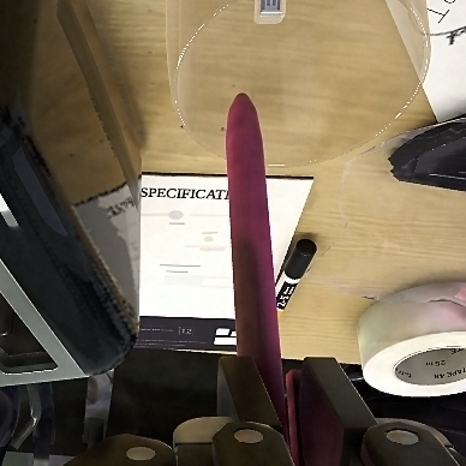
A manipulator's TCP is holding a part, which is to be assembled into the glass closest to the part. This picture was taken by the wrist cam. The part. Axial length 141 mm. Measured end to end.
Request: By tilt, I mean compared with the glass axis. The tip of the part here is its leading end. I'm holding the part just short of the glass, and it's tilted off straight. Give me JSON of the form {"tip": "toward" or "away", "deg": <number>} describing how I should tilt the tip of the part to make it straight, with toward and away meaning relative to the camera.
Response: {"tip": "away", "deg": 2}
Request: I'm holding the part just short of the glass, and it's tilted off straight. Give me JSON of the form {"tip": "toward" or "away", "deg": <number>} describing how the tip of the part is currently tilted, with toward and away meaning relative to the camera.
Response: {"tip": "toward", "deg": 2}
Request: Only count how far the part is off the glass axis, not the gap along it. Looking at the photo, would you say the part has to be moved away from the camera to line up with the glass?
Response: Yes
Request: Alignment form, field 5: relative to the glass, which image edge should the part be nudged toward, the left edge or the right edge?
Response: Right edge
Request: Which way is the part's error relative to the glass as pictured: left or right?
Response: Left
